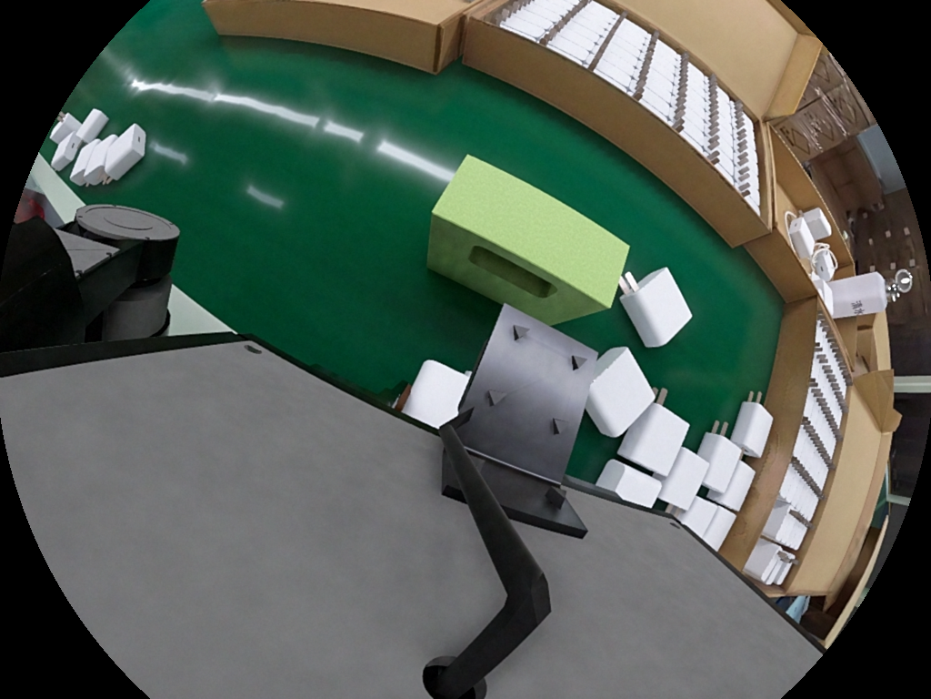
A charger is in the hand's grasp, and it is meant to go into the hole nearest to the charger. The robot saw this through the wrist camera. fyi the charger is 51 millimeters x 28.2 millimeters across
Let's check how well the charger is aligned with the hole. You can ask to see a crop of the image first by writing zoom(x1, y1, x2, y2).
zoom(300, 200, 610, 510)
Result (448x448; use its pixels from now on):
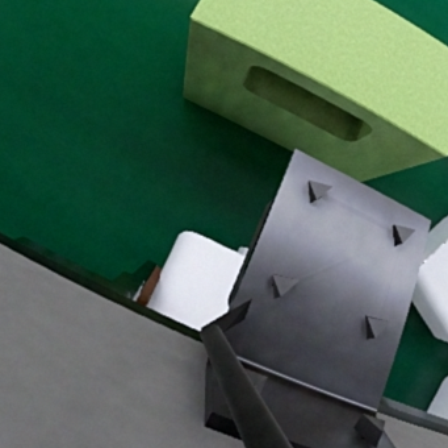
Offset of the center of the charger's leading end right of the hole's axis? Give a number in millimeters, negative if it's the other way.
3.0
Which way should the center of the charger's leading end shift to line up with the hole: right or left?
left
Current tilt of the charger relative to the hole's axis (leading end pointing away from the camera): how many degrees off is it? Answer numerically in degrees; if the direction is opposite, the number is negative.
20
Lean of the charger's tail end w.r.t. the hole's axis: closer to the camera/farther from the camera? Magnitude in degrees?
closer, 20 degrees
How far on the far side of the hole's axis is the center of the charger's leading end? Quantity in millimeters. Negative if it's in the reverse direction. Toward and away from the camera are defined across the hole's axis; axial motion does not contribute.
7.0
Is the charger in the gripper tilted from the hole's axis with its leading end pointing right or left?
left
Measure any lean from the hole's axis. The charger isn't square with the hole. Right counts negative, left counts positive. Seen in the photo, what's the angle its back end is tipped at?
-2°
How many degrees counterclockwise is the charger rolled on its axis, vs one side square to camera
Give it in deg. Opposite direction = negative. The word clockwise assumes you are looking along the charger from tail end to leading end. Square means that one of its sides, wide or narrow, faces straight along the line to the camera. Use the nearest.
-8
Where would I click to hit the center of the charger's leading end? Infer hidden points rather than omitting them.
[239, 268]
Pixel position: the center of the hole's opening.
[305, 105]
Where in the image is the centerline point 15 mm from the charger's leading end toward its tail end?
[224, 304]
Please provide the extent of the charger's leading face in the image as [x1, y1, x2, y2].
[175, 230, 308, 299]
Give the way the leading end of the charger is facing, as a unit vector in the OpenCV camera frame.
[0.36, -0.83, 0.43]
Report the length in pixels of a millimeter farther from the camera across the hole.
1.0
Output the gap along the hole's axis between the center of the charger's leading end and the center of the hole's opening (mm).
65.8 mm
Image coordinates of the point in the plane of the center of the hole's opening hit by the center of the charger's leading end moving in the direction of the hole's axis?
[309, 115]
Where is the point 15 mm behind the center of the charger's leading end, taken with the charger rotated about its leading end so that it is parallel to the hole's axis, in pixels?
[222, 304]
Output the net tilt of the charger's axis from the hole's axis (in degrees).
20 degrees
